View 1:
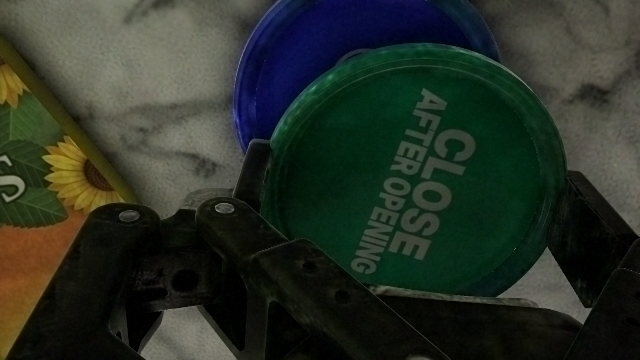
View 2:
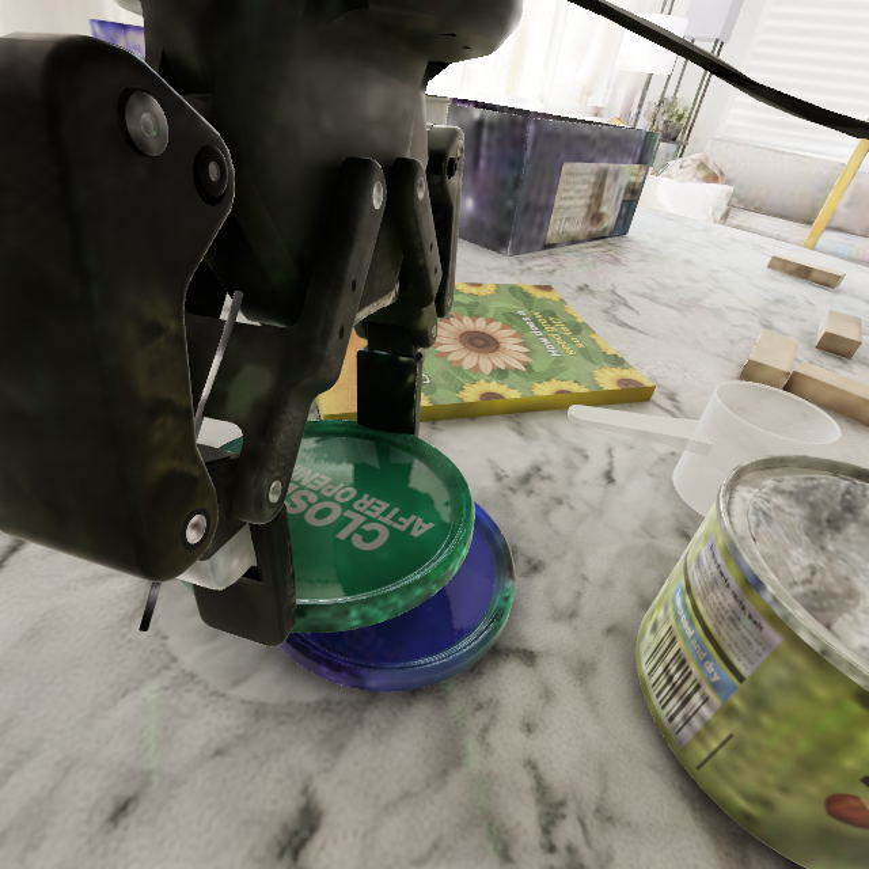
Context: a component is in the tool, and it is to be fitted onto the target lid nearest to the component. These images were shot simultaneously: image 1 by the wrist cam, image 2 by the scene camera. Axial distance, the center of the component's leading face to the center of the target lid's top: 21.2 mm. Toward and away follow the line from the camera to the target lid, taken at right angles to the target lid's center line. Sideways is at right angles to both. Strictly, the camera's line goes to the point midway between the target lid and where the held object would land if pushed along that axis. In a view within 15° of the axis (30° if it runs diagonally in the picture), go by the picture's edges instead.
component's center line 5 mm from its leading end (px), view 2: (329, 498)
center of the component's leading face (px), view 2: (329, 511)
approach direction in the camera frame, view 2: [-0.13, 0.81, 0.58]

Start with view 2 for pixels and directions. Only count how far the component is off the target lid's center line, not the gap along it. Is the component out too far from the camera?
No

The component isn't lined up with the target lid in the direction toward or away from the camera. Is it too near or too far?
Too near
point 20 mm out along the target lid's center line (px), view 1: (382, 131)
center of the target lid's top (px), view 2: (390, 551)
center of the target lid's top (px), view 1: (371, 111)

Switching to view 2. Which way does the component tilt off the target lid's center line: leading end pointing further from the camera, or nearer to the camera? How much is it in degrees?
nearer, 5°

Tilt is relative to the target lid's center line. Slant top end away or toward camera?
toward
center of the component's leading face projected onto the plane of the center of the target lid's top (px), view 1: (396, 164)
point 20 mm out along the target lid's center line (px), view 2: (395, 509)
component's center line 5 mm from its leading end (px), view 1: (412, 199)
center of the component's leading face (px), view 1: (410, 191)
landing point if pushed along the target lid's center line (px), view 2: (329, 558)
